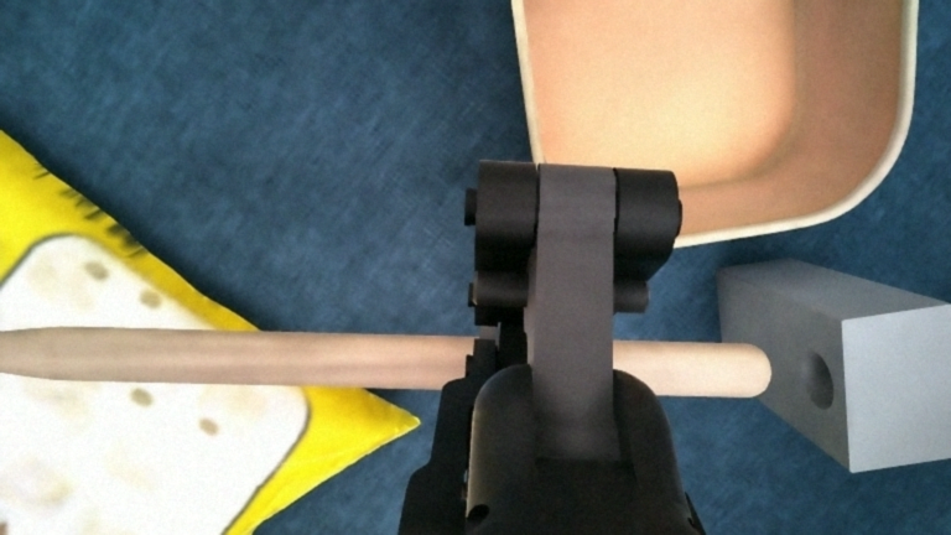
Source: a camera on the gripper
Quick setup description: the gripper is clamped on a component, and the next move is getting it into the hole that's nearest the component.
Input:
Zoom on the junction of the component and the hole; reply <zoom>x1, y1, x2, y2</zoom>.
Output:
<zoom>591, 130, 951, 490</zoom>
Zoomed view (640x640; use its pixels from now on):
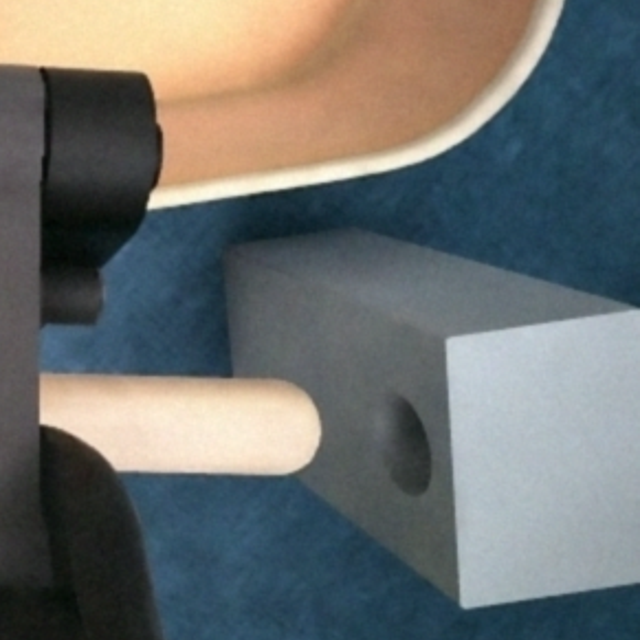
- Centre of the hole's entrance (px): (402, 443)
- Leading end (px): (308, 427)
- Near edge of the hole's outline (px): (428, 440)
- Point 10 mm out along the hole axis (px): (343, 452)
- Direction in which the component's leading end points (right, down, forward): [1.00, 0.04, 0.07]
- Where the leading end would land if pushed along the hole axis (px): (425, 410)
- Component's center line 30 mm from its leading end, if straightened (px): (122, 455)
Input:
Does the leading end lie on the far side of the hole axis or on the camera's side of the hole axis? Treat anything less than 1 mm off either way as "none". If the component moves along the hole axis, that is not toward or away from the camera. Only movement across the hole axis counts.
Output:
Camera's side
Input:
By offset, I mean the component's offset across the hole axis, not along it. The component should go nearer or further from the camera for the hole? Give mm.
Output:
Further, 10.5 mm.
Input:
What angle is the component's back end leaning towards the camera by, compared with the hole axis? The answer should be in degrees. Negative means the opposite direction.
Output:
6
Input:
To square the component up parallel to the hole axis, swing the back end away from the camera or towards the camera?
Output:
Away
